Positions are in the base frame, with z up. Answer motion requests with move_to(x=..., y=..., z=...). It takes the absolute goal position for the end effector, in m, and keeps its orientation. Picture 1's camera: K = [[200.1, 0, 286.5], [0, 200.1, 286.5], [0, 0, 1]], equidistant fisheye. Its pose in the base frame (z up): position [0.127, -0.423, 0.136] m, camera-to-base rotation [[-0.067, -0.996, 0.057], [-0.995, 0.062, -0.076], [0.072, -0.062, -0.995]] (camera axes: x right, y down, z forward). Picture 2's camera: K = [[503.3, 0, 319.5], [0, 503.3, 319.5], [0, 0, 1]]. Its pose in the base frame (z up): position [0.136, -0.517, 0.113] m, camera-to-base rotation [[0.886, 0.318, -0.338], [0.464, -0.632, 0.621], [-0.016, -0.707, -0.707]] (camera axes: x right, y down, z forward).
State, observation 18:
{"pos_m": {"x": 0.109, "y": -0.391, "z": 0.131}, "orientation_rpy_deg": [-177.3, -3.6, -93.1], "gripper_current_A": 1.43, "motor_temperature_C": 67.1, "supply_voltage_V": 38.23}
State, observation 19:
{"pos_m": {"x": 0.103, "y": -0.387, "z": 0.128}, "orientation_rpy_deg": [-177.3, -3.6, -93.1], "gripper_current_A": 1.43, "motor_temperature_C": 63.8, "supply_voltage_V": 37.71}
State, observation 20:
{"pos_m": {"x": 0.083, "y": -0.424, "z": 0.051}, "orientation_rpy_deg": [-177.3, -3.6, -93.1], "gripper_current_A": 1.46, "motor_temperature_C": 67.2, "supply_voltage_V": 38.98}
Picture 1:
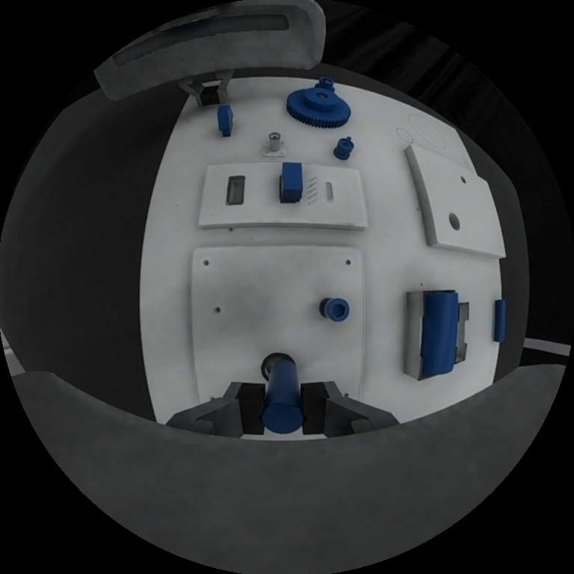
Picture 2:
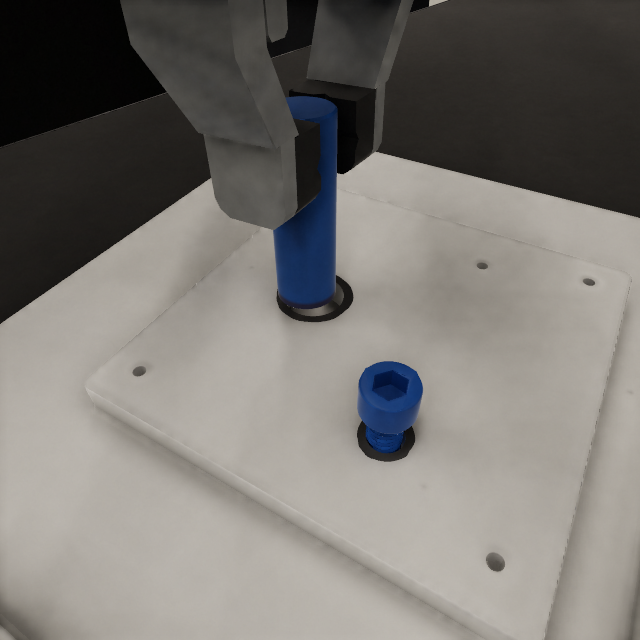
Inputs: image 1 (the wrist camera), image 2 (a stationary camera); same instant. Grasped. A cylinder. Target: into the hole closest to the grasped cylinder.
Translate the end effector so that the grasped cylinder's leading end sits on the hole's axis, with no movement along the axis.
move_to(x=0.083, y=-0.421, z=0.051)
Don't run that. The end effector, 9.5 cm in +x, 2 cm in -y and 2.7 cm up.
move_to(x=0.178, y=-0.444, z=0.078)
